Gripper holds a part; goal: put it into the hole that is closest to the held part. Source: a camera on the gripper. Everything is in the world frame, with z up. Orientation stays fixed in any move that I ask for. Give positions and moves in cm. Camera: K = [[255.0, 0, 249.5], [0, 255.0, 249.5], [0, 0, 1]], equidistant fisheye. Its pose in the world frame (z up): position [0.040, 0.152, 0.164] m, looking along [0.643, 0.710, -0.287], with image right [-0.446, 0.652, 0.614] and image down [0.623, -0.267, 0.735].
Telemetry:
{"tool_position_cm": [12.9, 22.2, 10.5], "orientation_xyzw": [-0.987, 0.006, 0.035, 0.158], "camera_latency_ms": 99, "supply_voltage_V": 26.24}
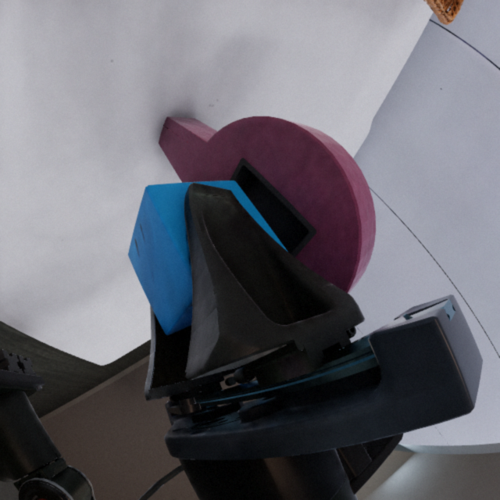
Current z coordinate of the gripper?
10.5
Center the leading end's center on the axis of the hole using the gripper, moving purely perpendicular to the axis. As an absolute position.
[12.4, 22.2, 10.1]
